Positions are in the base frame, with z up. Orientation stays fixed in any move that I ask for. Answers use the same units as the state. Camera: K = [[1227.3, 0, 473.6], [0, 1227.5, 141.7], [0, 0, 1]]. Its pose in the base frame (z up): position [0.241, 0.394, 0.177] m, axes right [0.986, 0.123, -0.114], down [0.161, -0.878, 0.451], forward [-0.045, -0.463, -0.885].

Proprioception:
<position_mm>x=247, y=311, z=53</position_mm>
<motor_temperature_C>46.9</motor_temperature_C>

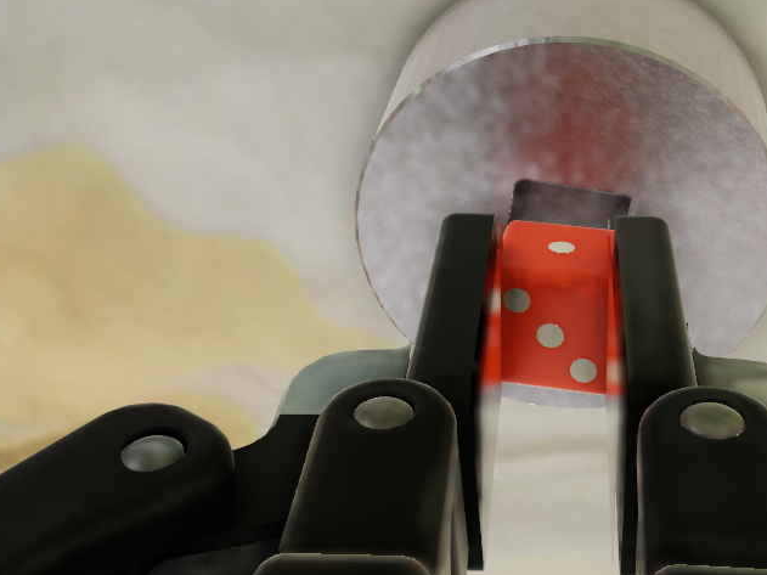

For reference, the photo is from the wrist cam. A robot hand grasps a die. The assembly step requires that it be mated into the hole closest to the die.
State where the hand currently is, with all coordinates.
x=247, y=311, z=53
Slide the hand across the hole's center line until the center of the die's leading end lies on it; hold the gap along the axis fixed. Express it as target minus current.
x=0, y=0, z=0
